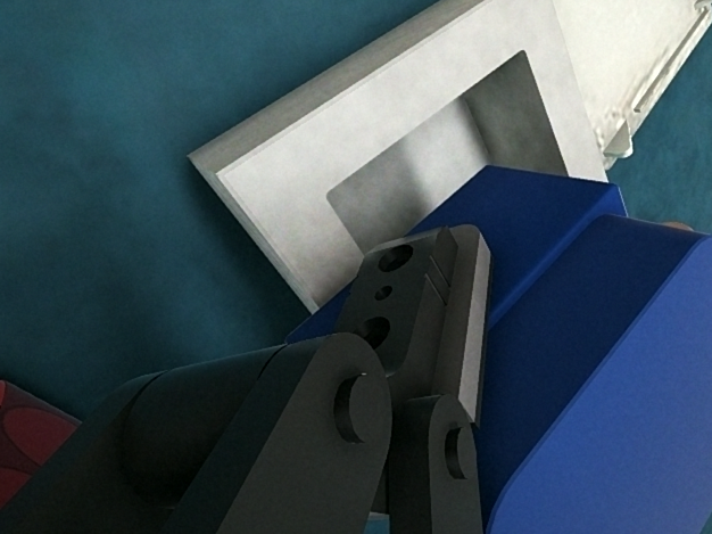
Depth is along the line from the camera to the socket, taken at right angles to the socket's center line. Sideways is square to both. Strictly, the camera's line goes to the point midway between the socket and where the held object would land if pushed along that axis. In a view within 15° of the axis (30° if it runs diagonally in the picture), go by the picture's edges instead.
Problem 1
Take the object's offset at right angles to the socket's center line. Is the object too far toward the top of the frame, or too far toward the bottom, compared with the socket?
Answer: Too far toward the bottom

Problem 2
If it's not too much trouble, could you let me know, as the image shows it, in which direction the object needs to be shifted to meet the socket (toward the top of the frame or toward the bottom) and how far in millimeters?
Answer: Toward the top of the frame, 30.2 mm

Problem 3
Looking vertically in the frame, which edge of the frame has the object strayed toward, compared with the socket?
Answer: The bottom edge
